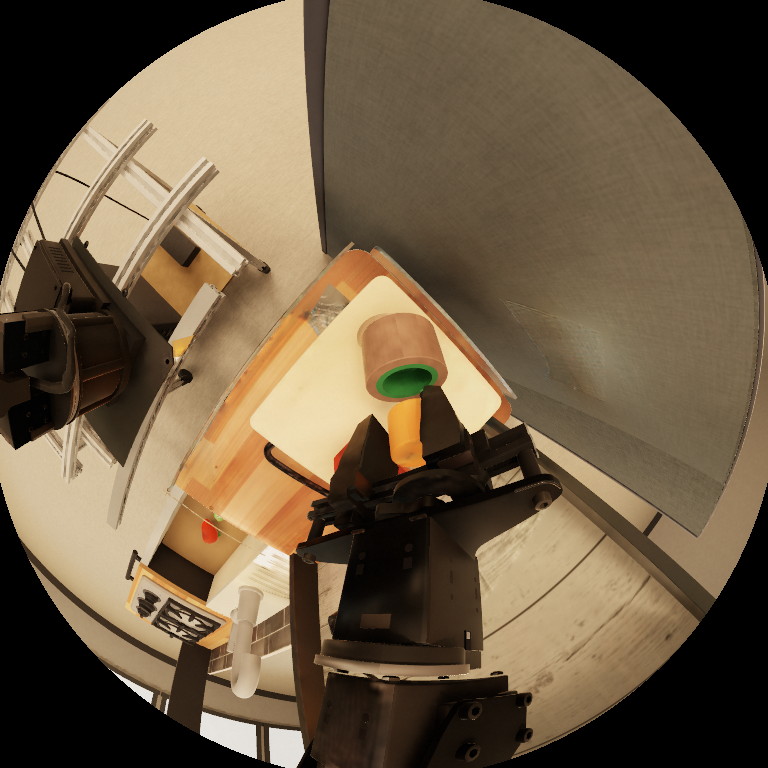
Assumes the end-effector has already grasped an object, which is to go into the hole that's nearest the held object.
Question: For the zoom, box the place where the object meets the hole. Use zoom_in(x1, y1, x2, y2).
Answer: zoom_in(310, 340, 470, 500)
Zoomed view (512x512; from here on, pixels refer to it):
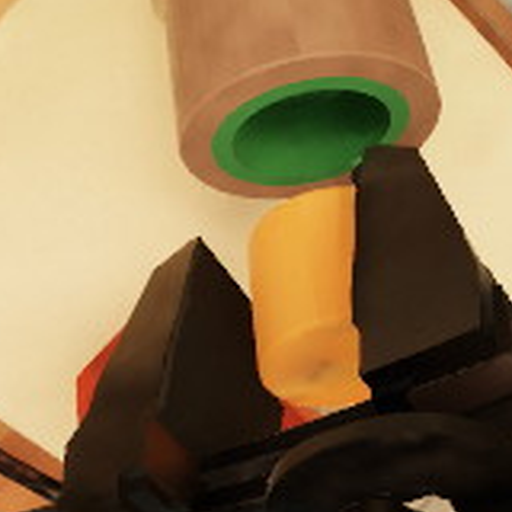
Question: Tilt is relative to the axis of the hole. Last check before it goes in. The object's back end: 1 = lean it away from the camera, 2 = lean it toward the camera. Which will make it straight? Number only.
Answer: 1
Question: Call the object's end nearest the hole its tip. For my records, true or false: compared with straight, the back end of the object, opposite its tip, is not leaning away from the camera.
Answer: True
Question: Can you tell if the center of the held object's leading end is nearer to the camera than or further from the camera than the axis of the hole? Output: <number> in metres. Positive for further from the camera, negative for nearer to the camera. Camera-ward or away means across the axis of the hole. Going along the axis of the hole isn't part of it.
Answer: 0.0026
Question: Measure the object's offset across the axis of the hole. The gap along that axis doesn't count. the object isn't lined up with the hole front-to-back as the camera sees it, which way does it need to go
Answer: forward, toward the camera
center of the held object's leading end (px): (327, 238)
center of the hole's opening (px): (312, 136)
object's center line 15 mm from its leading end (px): (341, 313)
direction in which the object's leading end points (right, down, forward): [-0.08, -0.70, 0.71]
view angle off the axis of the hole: 59°
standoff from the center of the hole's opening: 0.0182 m
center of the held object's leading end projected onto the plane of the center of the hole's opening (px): (309, 144)
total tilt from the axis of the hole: 14°
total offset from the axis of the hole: 0.0028 m
